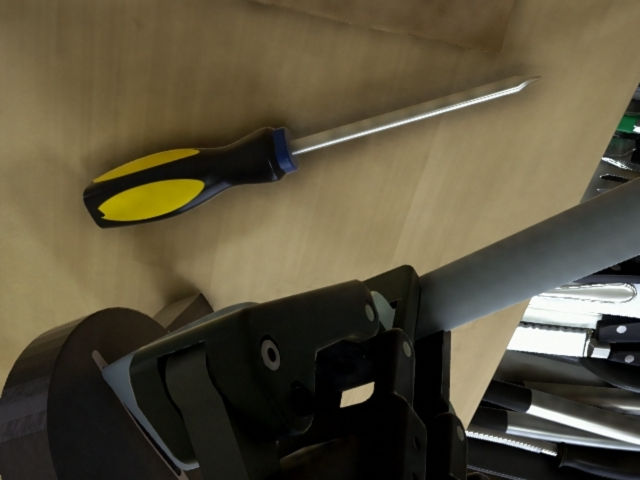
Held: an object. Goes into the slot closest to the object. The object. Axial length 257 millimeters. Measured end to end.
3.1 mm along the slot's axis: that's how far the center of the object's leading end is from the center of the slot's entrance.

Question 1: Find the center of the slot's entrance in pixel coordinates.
(143, 422)
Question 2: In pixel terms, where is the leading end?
(141, 423)
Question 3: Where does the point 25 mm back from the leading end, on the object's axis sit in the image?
(192, 402)
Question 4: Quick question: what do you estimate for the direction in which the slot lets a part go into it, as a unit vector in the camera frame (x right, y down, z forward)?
[-0.89, 0.32, 0.33]
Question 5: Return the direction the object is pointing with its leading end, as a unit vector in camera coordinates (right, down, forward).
[-0.85, 0.41, 0.33]
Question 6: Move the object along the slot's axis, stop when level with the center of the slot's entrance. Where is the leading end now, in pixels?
(134, 425)
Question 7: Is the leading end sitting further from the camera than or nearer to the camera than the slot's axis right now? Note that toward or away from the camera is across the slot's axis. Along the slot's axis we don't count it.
Nearer
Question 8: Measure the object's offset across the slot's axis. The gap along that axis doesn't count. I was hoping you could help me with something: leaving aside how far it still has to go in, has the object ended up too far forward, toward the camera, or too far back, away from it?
forward
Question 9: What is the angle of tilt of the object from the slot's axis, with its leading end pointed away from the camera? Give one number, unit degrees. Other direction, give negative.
1
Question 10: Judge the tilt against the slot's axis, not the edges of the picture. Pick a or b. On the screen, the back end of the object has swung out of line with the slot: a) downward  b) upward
b
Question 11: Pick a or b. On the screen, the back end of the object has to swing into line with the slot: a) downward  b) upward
a
